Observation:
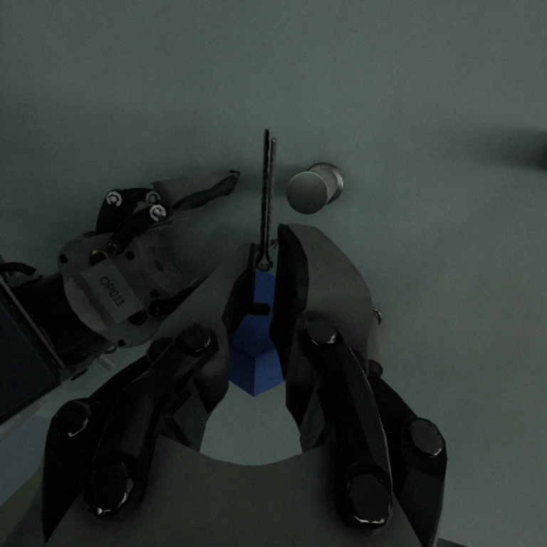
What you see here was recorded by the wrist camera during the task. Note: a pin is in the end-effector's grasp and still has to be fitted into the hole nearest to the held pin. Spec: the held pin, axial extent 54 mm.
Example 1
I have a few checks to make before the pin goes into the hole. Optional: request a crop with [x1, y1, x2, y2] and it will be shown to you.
[200, 190, 370, 360]
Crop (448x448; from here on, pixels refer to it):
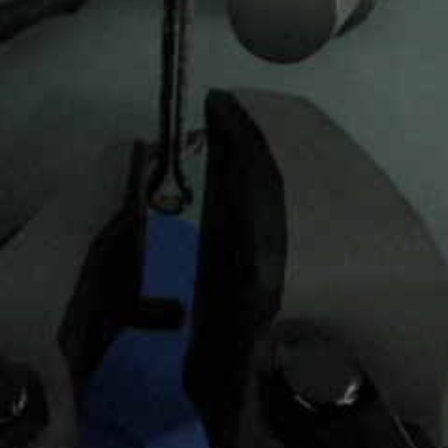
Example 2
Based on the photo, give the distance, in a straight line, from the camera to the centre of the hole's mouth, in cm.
15.9 cm
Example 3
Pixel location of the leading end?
(168, 212)
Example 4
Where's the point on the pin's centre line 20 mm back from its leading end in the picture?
(173, 97)
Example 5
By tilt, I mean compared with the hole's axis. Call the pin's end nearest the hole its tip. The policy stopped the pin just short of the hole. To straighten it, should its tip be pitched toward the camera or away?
Its tip should be pitched away from the camera.
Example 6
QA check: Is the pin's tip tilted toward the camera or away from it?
The tip is tilted 12° toward the camera.
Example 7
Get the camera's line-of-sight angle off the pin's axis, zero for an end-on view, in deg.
53
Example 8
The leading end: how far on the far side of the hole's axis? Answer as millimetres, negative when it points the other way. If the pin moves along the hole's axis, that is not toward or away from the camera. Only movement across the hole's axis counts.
-3.0
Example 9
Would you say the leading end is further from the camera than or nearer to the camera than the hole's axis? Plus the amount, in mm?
3.0 mm nearer
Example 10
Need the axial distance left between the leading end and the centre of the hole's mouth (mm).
31.9
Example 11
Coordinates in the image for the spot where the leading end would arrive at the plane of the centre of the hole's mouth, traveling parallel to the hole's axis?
(162, 327)
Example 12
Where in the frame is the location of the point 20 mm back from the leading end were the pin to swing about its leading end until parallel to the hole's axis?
(173, 116)
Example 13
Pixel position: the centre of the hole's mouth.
(155, 313)
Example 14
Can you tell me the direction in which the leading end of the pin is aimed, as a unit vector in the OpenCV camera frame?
[-0.06, 0.79, 0.60]
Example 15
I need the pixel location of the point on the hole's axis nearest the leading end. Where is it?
(159, 198)
